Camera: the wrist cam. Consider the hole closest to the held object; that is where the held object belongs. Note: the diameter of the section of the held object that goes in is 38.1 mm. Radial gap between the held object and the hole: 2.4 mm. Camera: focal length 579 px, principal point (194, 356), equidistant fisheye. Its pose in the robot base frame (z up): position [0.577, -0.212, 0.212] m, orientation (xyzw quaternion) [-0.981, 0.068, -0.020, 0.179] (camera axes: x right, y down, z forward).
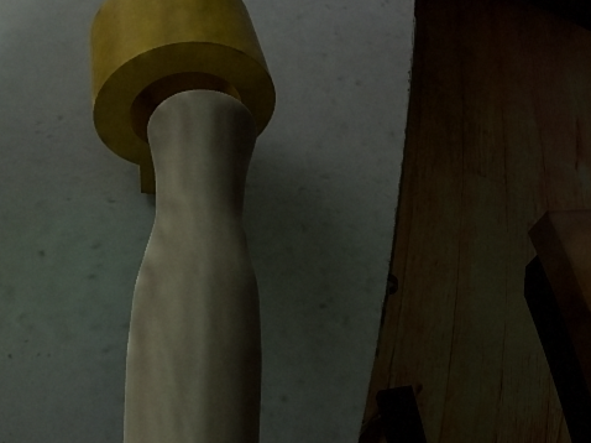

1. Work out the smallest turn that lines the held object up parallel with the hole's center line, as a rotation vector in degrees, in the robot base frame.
[-4, 0, 10]

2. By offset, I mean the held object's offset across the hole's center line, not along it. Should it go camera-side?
No.

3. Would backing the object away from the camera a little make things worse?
No

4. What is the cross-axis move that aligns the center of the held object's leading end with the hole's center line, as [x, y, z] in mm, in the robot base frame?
[-4.2, 0.0, -10.0]

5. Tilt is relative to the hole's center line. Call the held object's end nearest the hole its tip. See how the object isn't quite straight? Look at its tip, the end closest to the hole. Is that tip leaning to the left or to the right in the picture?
Right

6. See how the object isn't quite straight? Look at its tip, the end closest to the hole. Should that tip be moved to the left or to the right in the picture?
Left

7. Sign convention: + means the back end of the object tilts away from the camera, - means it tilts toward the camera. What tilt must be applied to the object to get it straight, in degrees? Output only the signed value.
-2.9

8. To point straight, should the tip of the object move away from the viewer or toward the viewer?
away

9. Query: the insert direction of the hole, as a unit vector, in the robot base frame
[0.00, 1.00, 0.00]

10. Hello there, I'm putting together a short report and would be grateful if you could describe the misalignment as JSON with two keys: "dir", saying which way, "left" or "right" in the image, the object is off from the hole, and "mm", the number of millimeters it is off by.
{"dir": "right", "mm": 6}

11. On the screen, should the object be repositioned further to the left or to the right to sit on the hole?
It should be repositioned further to the left.

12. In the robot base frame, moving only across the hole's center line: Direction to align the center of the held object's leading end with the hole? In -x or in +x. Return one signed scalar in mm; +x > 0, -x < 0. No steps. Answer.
-4
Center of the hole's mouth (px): (185, 113)
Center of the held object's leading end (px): (202, 119)
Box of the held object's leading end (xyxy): [153, 86, 252, 148]
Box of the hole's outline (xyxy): [129, 71, 241, 150]
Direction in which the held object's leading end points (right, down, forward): [0.03, -0.96, 0.28]
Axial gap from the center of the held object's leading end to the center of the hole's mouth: 14 mm
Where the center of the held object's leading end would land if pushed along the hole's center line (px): (197, 93)
